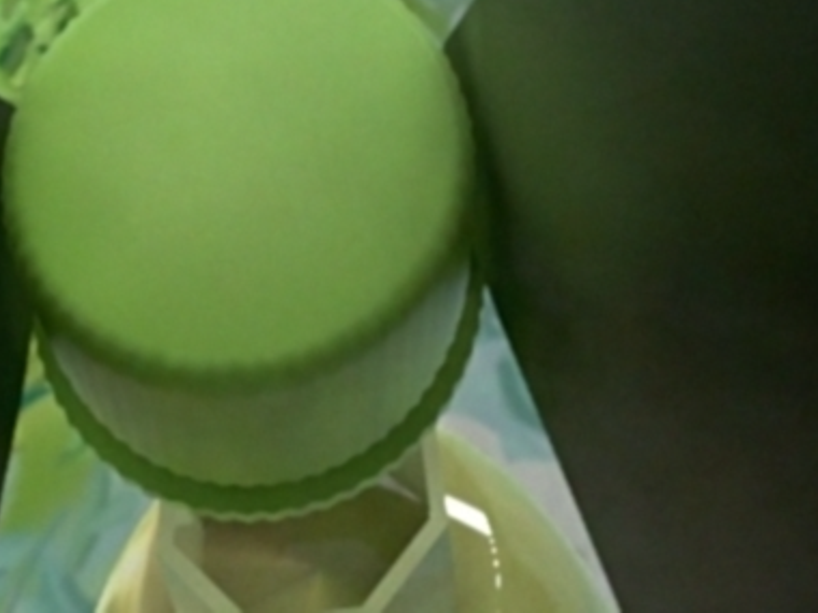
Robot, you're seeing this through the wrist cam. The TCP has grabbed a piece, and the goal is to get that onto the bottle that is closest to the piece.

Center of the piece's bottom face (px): (259, 265)
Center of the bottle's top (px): (300, 477)
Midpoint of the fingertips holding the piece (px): (224, 137)
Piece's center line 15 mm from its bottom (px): (242, 169)
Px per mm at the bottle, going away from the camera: 11.1
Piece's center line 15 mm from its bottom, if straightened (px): (229, 119)
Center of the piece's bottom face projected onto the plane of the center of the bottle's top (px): (308, 507)

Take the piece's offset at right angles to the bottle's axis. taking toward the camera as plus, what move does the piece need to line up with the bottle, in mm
-2.7 mm

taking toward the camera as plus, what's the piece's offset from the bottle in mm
+2.7 mm

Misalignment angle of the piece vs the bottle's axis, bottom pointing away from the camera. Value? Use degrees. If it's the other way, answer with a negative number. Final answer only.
+16

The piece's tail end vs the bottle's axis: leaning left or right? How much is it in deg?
Right, 1°
